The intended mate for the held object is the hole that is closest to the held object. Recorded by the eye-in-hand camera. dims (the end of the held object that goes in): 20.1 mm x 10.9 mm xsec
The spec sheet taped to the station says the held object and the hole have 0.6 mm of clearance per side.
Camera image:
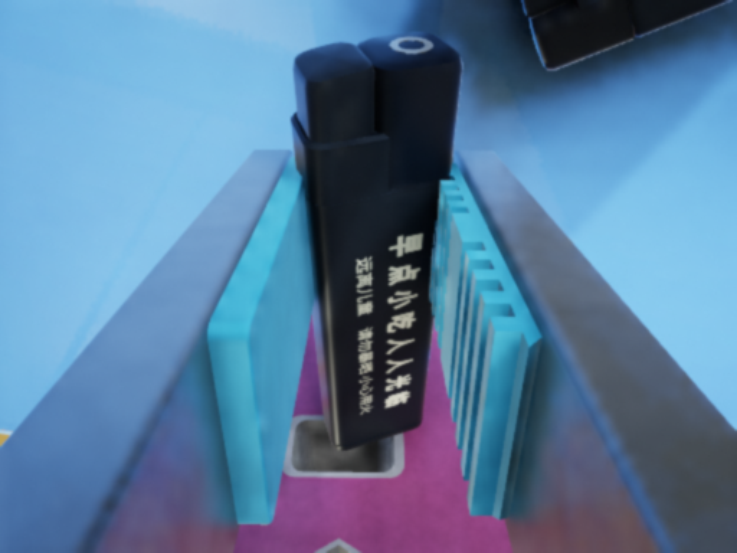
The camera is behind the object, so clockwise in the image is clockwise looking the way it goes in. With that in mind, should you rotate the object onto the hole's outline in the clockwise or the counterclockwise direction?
Rotate it in the clockwise direction.
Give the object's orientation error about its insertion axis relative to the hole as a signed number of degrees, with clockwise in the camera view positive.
-19.7°
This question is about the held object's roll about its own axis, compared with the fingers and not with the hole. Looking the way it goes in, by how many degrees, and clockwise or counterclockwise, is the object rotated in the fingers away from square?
It's rotated 19.4° counterclockwise away from square.
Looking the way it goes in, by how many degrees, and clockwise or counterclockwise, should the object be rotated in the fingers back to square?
It should be rotated 19.4° clockwise back to square.
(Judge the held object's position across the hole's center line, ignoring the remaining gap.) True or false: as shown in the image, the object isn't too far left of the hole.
True
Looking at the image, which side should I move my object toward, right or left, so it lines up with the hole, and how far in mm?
Left, 6 mm
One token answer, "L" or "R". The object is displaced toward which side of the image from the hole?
R
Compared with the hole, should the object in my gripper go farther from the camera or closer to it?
It should go closer to the camera.
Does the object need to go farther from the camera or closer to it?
Closer to the camera, by 5 mm.
